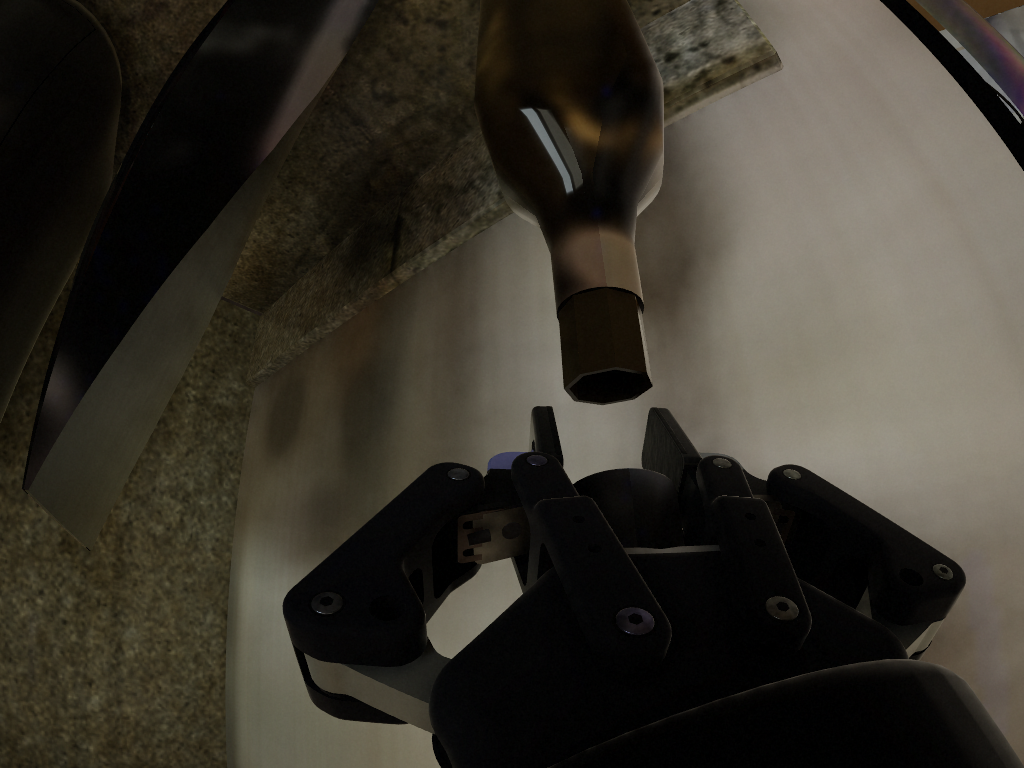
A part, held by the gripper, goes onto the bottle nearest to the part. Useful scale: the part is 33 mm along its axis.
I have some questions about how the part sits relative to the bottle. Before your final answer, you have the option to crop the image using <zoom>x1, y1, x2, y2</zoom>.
<zoom>460, 310, 720, 570</zoom>
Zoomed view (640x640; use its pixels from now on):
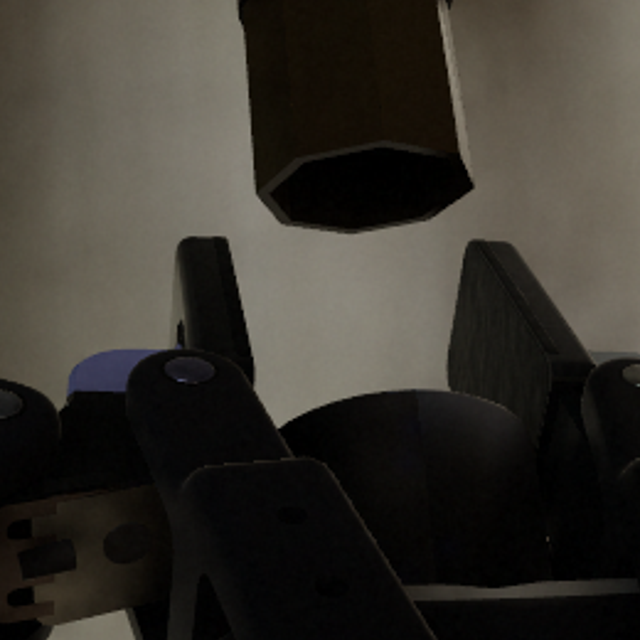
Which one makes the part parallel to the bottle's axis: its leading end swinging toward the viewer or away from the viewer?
toward
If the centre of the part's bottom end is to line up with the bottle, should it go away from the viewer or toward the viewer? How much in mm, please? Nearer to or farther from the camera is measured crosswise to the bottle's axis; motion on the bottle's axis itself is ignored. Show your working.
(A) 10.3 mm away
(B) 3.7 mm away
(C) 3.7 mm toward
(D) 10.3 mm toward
Leading end at [392, 452], bottle at [367, 191]
Gap along the axis ≈ 29.9 mm
Pushed straight on, it lands at [369, 204]
Its miss has a component of 12.7 px away from the viewer
Scale that way ≈ 3.47 px/mm
Offset = 12.7 / 3.47 = 3.7 mm
=> C
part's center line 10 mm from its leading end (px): [399, 535]
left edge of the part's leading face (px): [253, 465]
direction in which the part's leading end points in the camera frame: [0.02, -0.78, 0.63]
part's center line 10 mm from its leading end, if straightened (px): [398, 541]
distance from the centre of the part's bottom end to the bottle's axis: 3.7 mm
